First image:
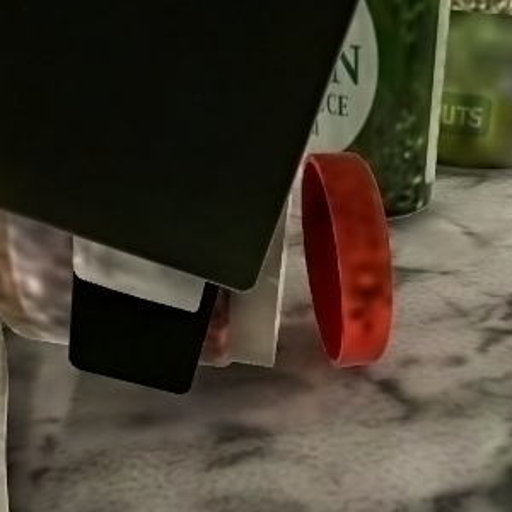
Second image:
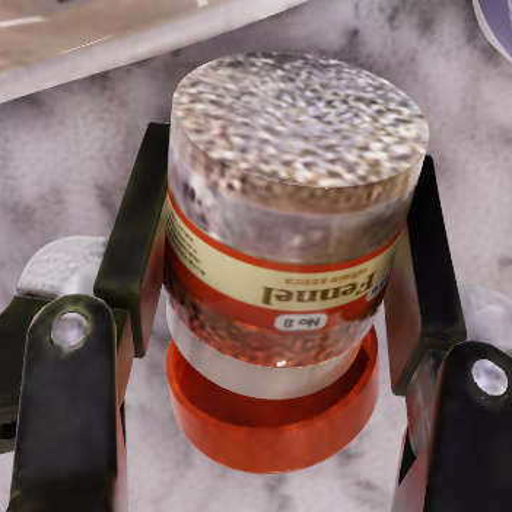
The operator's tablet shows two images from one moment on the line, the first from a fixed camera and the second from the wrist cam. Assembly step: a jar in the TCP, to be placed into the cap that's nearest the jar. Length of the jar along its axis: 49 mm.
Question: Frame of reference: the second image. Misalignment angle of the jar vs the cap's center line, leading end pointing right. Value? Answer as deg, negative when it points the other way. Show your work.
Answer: Leading end at (265, 306)
30 mm back along its center line: (285, 189)
If it were straight, that would be at (247, 175)
The difference has a component of 34.8 px right
At about 5.32 px/mm, that's 34.8 / 5.32 = 6.5 mm
Its back end leans asin(6.5 / 30) = 13° that way, so its leading end points left
Answer: -13
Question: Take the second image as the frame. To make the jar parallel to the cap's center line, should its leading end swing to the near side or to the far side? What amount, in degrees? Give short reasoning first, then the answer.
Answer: If it were straight, the jar would be seen about 52° from end-on
It's seen about 42° from end-on
Its back end leans 52 - 42 = 10° to the near side, so its leading end points to the far side
Answer: Near side, 10°
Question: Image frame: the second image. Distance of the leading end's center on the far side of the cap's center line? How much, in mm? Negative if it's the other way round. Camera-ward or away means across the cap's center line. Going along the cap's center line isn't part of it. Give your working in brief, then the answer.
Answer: The second image: leading end at (265, 306), cap at (270, 342)
The first image: leading end at (283, 274), cap at (320, 267)
Let g be the gap along the axis, d the offset away from the second image's camera, and s the offset to the right in the second image
s ≈ -0.1 mm
In the second image it looks 6.7 mm out along the axis: 0.75 g + 0.66 d = 6.7
In the first image it looks 0.7 mm across the axis (down is positive): 0.91 d - 0.41 s = 0.7
Solving: g = 8.3 mm, d = 0.7 mm
Answer: 0.7
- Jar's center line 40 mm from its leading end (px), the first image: (78, 237)
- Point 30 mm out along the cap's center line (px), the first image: (175, 280)
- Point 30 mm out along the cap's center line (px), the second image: (253, 214)
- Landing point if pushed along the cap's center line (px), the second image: (269, 339)
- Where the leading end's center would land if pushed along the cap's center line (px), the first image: (321, 270)
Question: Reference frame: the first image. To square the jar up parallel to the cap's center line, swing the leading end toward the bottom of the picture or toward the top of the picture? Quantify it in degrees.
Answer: Up, 15°
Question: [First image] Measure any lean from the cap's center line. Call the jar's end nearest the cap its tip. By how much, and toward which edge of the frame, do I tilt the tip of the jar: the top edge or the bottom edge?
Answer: 15° toward the top edge
